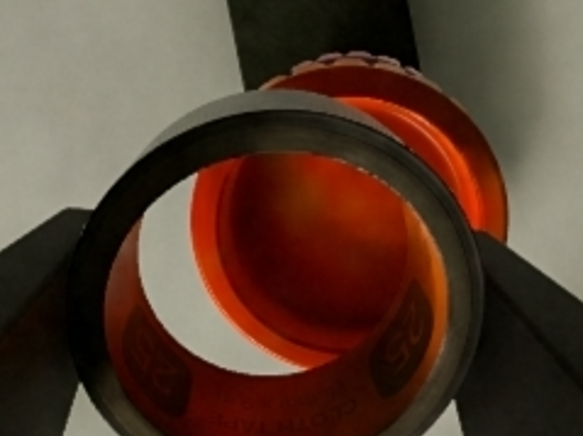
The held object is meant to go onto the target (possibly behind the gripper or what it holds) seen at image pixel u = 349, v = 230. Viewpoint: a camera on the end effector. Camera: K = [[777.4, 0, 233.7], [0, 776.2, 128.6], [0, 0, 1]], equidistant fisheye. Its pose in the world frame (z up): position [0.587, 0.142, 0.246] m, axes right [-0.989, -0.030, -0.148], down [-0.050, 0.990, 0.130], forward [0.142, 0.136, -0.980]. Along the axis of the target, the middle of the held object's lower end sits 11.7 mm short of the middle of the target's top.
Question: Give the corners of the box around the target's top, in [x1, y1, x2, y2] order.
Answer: [188, 65, 508, 376]

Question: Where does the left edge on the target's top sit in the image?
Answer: (189, 201)

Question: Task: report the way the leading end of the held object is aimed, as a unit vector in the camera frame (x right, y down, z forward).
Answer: [0.02, -0.14, 0.99]

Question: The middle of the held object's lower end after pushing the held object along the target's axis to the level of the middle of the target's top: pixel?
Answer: (281, 232)

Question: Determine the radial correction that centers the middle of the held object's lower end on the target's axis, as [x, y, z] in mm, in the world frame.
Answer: [-10.4, -1.0, 0.0]

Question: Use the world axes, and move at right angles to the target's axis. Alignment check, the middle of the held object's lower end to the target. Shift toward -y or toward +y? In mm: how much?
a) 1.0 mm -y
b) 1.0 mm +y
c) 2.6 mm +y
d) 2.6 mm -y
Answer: a

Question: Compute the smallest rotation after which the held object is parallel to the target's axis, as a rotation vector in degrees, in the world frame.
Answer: [0, 7, 0]

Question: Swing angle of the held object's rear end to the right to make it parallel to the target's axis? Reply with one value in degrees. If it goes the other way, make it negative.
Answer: -7

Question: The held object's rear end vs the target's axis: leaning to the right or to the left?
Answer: right

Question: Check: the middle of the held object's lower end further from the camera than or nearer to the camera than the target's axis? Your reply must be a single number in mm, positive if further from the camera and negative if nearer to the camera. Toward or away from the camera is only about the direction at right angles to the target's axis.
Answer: 2.2

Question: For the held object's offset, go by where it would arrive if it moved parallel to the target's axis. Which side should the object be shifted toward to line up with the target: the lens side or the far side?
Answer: the lens side
